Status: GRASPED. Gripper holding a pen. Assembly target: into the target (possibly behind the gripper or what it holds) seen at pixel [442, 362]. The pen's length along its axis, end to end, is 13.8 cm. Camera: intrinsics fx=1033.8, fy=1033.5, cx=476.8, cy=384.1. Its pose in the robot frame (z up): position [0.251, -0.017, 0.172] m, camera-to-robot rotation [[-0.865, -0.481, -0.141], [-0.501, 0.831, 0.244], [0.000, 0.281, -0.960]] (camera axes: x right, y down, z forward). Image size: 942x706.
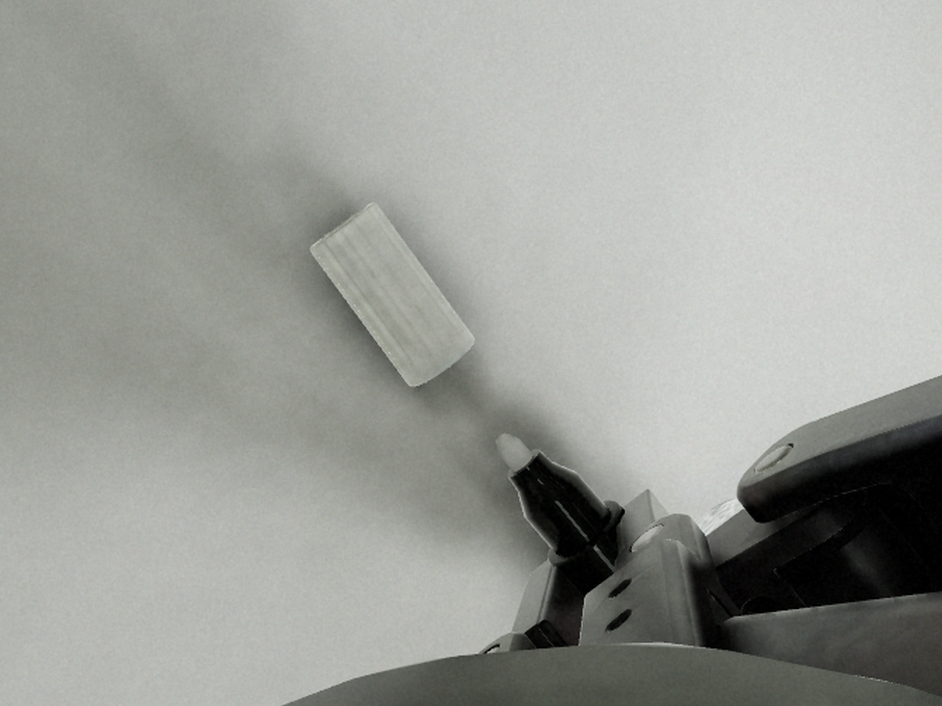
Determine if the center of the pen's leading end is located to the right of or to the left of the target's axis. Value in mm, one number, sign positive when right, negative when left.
0.4

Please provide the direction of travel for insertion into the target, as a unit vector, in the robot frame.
[0.91, -0.42, 0.00]

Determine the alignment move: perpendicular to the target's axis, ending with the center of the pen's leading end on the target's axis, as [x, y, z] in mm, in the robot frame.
[0.9, 2.0, -9.7]

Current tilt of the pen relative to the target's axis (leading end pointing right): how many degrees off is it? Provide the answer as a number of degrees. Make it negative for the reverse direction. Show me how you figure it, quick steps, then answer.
Leading end at (498, 435)
20 mm back along its center line: (578, 526)
If it were straight, that would be at (568, 530)
The difference has a component of 10.1 px right
At about 6.17 px/mm, that's 10.1 / 6.17 = 1.6 mm
Its back end leans asin(1.6 / 20) = 5° that way, so its leading end points left
So: -5

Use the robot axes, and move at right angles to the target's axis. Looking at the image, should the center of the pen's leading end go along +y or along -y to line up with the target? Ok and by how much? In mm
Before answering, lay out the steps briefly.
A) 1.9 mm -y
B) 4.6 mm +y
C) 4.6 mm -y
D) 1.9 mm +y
Move right ≈ -0.4 mm, along [-0.42, -0.89, -0.18]
Move to the far side ≈ 9.9 mm, along [0.08, 0.16, -0.98]
y: -0.4 × -0.89 + 9.9 × 0.16 = 1.9 mm
So: D

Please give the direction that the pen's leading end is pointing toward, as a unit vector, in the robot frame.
[0.94, -0.34, -0.03]

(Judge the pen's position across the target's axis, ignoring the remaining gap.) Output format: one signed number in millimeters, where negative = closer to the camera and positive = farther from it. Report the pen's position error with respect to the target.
-9.9

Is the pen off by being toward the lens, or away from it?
Toward the lens, 9.9 mm.
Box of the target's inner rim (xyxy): [413, 341, 470, 384]
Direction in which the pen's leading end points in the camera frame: [-0.64, -0.74, -0.18]

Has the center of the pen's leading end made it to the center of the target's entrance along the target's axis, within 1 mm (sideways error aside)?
No
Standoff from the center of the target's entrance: 12.8 mm
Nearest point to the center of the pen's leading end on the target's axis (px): (486, 423)
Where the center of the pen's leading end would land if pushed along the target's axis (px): (452, 371)
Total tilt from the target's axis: 6°
